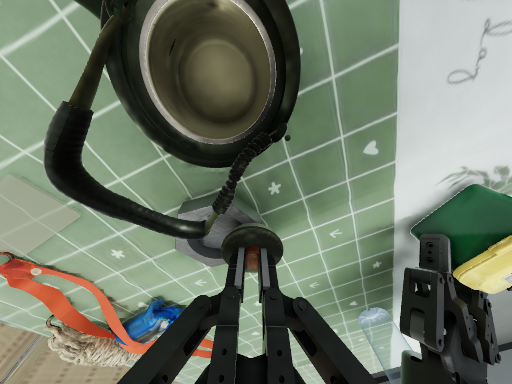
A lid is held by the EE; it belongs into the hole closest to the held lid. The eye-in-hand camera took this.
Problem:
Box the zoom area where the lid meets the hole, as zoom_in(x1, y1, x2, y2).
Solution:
zoom_in(120, 130, 360, 370)
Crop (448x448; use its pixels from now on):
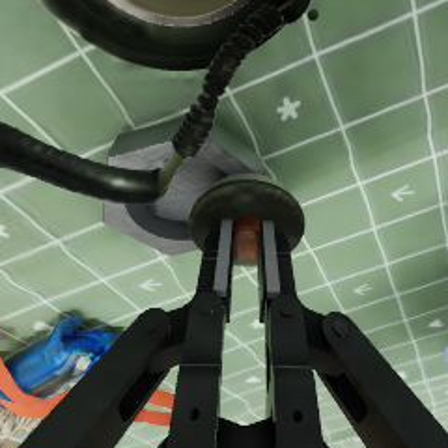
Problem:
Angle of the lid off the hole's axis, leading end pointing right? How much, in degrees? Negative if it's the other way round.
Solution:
5
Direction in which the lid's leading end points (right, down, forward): [-0.01, -0.48, 0.88]
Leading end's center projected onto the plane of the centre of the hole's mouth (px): (246, 202)
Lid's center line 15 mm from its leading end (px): (246, 230)
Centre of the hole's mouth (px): (183, 202)
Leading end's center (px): (247, 208)
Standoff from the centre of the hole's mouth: 4.0 mm
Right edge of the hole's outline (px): (239, 201)
